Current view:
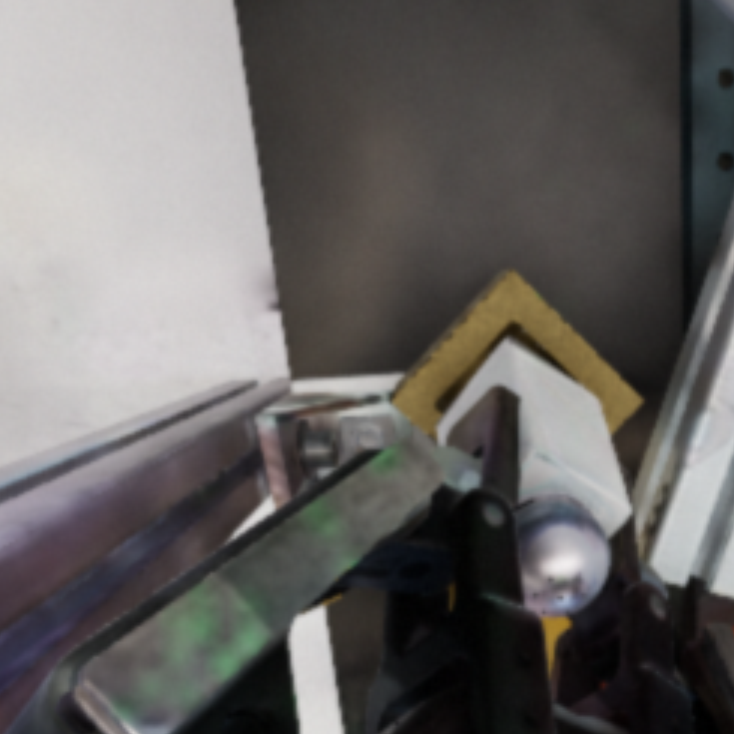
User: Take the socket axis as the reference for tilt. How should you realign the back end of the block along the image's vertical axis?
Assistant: Tilt it up

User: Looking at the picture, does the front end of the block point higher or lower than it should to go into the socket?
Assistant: higher

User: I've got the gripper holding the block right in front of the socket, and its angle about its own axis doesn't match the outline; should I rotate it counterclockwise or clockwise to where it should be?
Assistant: Rotate it 6° clockwise.

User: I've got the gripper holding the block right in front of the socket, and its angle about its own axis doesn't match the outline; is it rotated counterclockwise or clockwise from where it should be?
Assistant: It's rotated 6° counterclockwise from where it should be.

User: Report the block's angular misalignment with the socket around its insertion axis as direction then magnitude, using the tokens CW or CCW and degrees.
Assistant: CCW 6
